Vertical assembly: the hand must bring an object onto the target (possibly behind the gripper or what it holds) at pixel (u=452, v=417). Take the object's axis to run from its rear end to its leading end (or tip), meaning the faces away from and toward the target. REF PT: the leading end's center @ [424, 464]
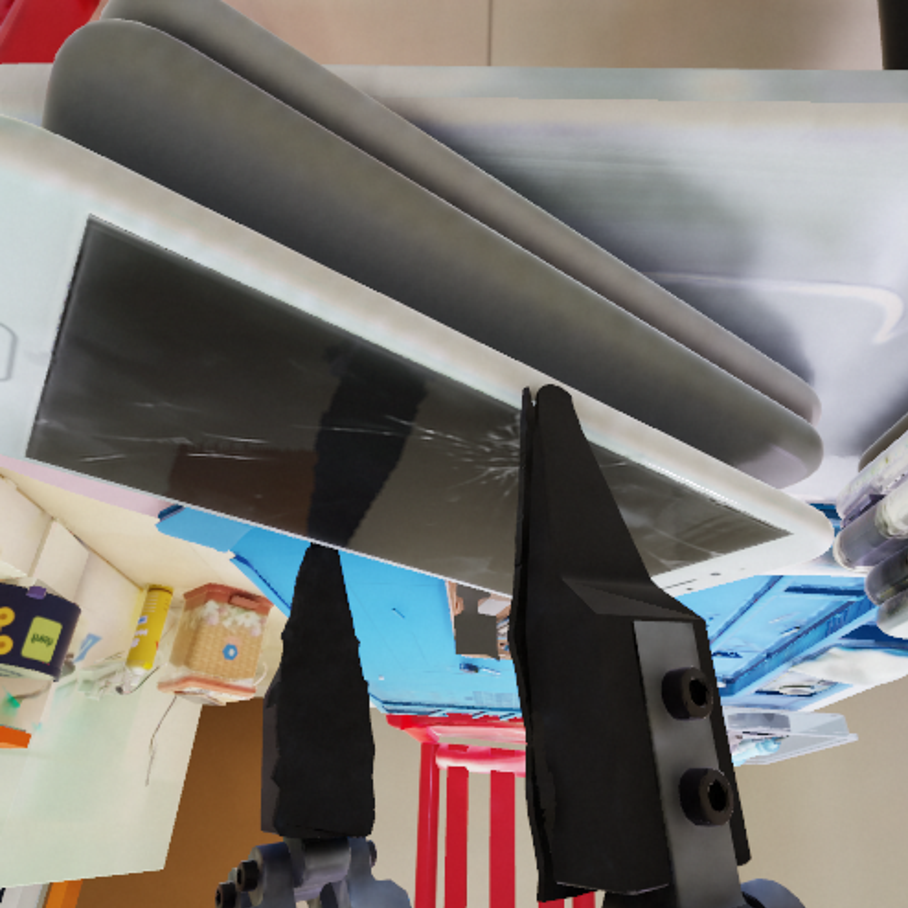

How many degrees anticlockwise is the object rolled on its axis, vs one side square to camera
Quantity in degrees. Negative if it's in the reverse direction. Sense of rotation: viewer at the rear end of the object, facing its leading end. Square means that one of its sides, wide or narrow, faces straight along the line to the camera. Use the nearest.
-29
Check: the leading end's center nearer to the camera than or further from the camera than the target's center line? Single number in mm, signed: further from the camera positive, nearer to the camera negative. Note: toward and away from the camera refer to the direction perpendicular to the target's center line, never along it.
-4.1
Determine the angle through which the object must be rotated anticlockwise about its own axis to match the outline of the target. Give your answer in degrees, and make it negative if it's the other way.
0
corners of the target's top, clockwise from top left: [64, 37], [837, 473], [597, 558], [8, 352]
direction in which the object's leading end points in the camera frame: [0.06, -0.89, 0.46]
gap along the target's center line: 13.5 mm
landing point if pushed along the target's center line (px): [430, 404]
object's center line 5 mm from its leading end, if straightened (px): [421, 487]
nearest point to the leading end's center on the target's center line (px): [447, 476]
